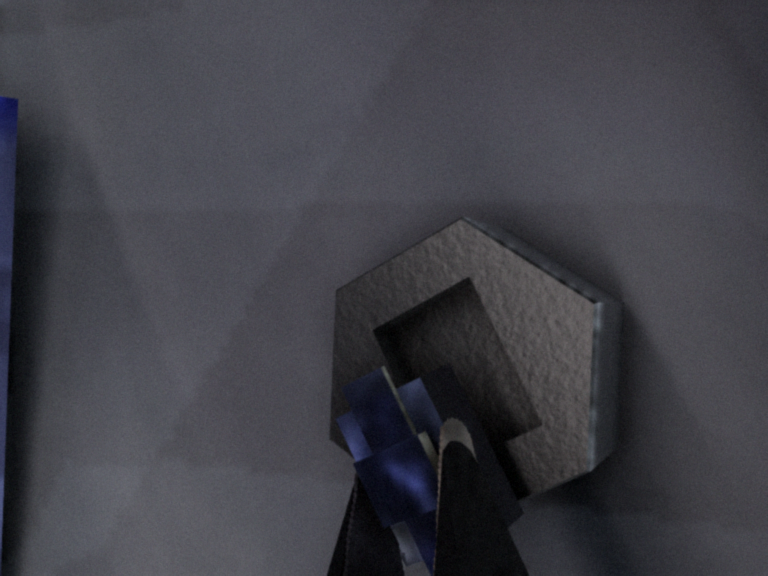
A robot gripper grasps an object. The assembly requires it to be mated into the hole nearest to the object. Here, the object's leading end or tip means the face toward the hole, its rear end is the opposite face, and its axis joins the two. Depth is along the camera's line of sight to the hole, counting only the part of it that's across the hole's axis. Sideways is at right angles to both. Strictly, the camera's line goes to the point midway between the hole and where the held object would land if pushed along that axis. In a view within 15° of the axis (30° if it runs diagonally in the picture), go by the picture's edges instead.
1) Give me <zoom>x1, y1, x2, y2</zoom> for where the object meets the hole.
<zoom>120, 116, 580, 576</zoom>
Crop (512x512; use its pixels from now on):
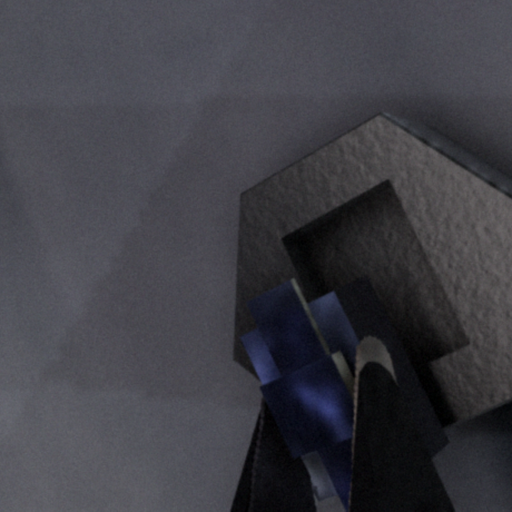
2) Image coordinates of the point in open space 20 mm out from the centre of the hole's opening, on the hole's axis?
(321, 300)
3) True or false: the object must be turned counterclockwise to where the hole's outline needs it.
True
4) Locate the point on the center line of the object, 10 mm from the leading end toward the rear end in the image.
(321, 402)
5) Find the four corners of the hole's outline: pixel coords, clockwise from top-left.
(280, 238), (388, 178), (470, 343), (354, 397)
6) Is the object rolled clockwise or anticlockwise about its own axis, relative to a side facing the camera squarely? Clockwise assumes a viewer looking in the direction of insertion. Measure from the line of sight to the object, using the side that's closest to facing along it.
clockwise
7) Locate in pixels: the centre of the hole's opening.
(371, 288)
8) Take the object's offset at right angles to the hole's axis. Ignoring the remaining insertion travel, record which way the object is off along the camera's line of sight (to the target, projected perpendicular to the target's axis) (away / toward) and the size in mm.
Away, 5.0 mm
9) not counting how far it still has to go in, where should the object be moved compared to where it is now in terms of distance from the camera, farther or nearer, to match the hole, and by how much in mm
nearer, 5.0 mm
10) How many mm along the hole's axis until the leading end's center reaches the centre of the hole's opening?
4.2 mm
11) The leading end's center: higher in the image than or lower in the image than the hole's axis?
lower
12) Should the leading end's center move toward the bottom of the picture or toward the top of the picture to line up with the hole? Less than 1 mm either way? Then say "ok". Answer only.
up
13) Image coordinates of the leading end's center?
(358, 378)
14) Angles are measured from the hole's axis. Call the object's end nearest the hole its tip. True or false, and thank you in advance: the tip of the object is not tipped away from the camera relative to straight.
True
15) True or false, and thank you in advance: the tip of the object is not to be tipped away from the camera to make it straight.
False
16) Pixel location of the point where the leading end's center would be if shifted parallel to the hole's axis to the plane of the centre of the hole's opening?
(367, 373)
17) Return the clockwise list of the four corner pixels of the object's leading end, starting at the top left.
(274, 319), (366, 274), (450, 442), (350, 475)
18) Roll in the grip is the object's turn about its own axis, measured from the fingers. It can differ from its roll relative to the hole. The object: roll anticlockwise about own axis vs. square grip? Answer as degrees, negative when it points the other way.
-1.0
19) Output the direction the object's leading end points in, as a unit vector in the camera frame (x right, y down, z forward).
[0.56, -0.18, 0.81]
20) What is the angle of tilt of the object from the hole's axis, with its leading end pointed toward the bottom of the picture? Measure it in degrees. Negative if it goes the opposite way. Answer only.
-6.7
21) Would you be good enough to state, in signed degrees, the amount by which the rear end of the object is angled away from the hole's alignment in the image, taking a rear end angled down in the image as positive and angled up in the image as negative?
+6.7°
